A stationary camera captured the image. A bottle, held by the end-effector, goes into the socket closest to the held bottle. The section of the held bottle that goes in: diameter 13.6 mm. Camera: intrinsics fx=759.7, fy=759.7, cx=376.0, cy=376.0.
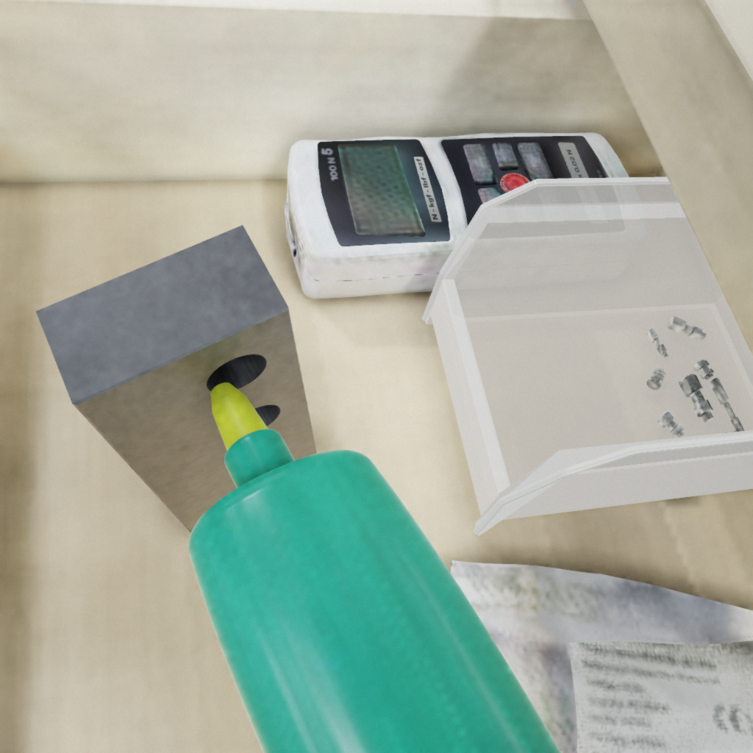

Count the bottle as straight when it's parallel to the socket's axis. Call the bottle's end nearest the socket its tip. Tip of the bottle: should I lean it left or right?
Right.
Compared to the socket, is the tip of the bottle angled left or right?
Left.
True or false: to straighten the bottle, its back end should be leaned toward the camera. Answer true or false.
false
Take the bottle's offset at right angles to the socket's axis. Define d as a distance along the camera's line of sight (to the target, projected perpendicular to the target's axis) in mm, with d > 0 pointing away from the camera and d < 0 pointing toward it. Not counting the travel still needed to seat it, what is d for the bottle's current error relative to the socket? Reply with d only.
-2.2
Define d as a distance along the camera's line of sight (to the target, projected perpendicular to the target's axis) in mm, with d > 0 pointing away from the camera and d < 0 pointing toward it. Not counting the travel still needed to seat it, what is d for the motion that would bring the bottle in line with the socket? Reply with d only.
2.2
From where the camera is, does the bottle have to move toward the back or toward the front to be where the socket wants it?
back
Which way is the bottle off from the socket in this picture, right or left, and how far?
Left, 4.8 mm
